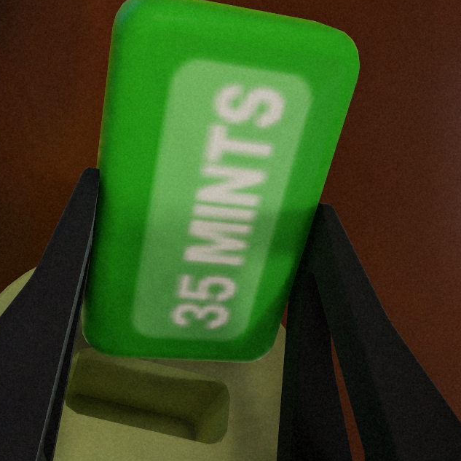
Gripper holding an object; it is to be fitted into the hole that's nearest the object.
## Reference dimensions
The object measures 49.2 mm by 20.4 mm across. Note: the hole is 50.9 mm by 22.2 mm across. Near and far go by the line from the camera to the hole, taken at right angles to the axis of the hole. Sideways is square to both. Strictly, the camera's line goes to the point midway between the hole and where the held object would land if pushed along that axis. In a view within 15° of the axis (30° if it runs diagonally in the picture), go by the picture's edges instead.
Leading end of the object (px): [173, 344]
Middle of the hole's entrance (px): [150, 395]
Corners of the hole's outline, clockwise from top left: [76, 343], [231, 382], [225, 448], [59, 409]
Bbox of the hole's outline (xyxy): [59, 343, 231, 448]
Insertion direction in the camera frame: [-0.26, 0.52, 0.81]
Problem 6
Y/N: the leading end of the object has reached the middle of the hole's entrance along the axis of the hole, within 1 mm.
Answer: No
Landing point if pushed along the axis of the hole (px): [145, 393]
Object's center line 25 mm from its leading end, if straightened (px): [202, 294]
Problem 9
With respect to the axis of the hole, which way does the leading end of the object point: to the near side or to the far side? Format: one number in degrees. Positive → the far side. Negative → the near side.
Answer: -23
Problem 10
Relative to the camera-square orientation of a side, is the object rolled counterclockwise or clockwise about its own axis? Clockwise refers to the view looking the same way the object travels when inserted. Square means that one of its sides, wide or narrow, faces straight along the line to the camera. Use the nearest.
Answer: Counterclockwise
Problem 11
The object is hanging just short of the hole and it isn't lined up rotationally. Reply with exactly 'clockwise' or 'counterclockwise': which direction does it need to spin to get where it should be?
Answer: clockwise
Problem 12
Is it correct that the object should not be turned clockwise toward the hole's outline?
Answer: No
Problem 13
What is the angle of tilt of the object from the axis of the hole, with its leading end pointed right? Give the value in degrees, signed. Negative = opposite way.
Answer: 15
